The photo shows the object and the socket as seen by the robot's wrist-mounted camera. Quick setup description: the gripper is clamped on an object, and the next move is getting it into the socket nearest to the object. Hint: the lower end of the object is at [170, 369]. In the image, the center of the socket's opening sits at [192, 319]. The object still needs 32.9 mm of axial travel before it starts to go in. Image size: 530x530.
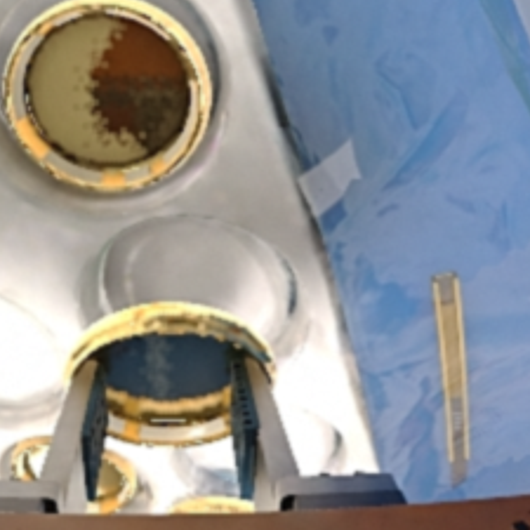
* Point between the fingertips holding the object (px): [169, 392]
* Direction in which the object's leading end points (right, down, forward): [-0.02, -0.80, 0.60]
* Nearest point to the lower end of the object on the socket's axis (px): [182, 381]
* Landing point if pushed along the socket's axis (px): [181, 306]
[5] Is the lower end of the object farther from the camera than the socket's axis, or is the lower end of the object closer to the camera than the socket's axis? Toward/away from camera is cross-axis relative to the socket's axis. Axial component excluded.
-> Closer
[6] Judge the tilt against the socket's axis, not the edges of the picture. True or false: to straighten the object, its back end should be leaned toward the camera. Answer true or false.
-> true
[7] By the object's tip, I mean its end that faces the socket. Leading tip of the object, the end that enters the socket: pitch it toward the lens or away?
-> Away
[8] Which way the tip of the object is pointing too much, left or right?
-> It points too much to the left.
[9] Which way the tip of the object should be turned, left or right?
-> It should be turned to the right.
